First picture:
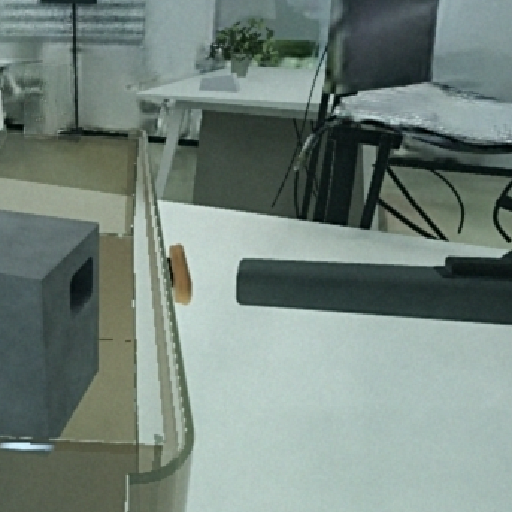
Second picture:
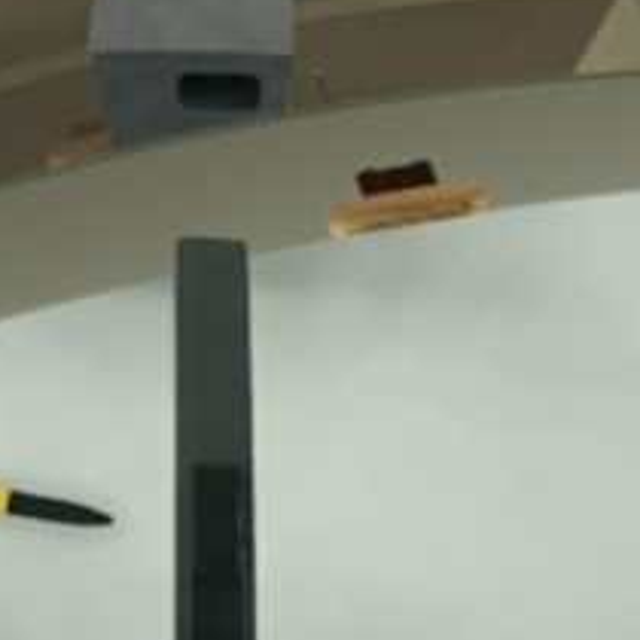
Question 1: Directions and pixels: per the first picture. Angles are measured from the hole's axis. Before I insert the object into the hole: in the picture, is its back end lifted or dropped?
Lifted
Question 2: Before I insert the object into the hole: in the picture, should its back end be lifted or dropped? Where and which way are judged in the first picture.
Dropped
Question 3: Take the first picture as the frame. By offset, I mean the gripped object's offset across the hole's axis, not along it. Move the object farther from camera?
Yes
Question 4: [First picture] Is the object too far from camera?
No
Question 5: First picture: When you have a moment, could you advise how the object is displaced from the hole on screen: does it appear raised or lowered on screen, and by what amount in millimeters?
Raised, 8 mm
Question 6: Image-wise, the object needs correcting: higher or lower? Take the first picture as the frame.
Lower
